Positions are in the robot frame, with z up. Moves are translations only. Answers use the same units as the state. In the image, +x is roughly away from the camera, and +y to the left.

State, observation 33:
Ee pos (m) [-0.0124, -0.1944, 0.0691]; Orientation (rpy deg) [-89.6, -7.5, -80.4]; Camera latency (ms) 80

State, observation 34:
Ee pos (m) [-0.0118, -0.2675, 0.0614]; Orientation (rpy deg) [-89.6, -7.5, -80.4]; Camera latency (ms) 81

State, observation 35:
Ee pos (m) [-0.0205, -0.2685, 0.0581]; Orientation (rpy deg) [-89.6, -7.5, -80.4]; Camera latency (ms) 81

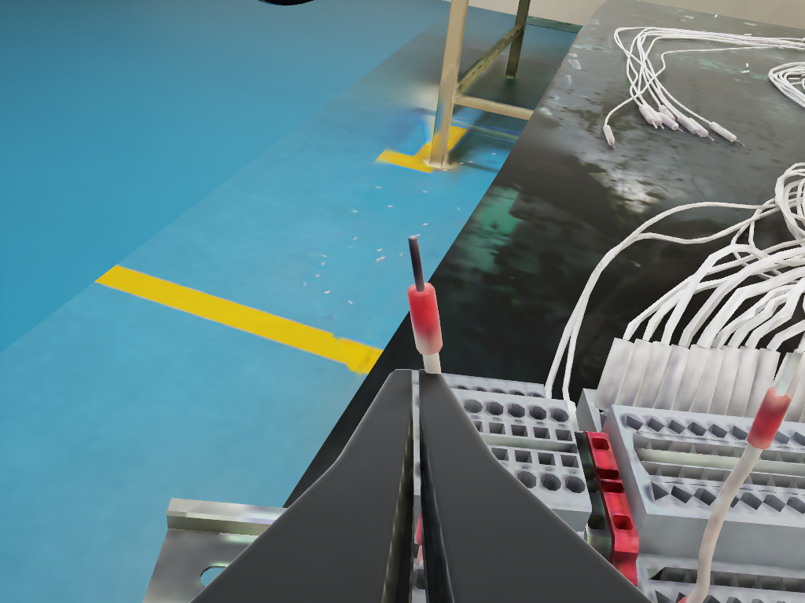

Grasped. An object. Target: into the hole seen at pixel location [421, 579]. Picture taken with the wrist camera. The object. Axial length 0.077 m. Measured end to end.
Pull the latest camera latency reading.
81 ms
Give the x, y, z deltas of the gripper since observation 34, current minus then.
[-0.0087, -0.0010, -0.0033]
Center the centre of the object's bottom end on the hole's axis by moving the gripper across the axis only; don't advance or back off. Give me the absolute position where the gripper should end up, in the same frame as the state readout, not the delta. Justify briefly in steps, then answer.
Now at [-0.0205, -0.2685, 0.0581]
Move by [-0.0022, -0.0009, 0.0000]
x: -0.0205 - 0.0022 = -0.0227
y: -0.2685 - 0.0009 = -0.2694
z: 0.0581 + 0.0000 = 0.0581
=> [-0.0227, -0.2694, 0.0581]
